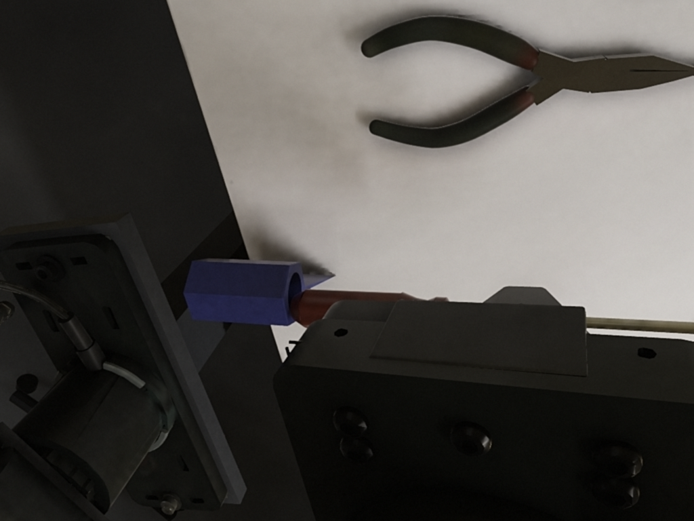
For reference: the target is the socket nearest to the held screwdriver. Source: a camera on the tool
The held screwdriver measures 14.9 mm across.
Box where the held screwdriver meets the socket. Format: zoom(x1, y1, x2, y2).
zoom(240, 260, 350, 370)
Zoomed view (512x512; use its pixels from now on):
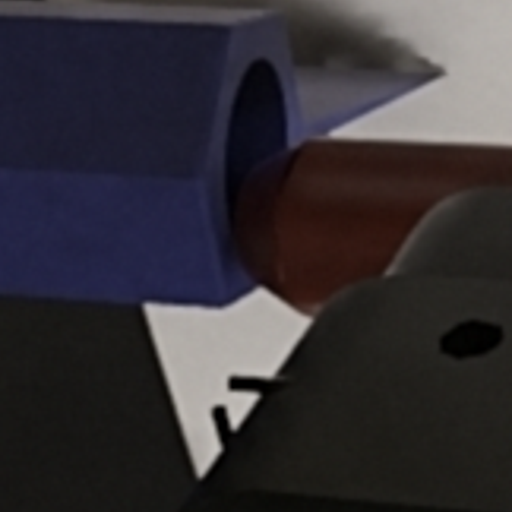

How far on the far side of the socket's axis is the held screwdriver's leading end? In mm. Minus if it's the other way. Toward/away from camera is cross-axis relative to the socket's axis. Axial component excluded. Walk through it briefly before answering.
Leading end at [253, 221], socket at [257, 156]
Gap along the axis ≈ 1.0 mm
Pushed straight in, it lands at [242, 221]
Its miss has a component of 10.6 px closer to the camera
Scale that way ≈ 3.86 px/mm
Offset = 10.6 / 3.86 = 2.7 mm
Final answer: -2.7

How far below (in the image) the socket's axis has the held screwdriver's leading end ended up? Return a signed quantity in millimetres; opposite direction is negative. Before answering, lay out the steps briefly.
Leading end at [253, 221], socket at [257, 156]
Gap along the axis ≈ 1.0 mm
Pushed straight in, it lands at [242, 221]
Its miss has a component of 65.7 px down in the image
Scale that way ≈ 12.15 px/mm
Offset = 65.7 / 12.15 = 5.4 mm
Final answer: 5.4

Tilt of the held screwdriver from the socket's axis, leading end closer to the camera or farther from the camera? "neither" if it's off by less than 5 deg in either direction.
Farther

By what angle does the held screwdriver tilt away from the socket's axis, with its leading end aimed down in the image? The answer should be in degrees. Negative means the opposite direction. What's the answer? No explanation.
1

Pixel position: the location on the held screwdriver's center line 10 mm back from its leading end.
[362, 227]

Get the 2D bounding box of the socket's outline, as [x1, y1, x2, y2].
[224, 58, 287, 255]

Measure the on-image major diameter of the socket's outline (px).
198 px

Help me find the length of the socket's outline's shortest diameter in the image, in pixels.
62 px

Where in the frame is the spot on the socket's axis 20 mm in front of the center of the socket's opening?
[491, 169]

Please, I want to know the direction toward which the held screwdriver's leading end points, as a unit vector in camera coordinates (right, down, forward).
[-0.92, -0.01, 0.40]

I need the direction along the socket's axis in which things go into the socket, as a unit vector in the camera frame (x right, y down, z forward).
[-0.97, -0.04, 0.22]

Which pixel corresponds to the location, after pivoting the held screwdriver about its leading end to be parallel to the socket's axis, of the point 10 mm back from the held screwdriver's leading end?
[371, 229]

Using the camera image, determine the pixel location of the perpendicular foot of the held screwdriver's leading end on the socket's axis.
[268, 156]
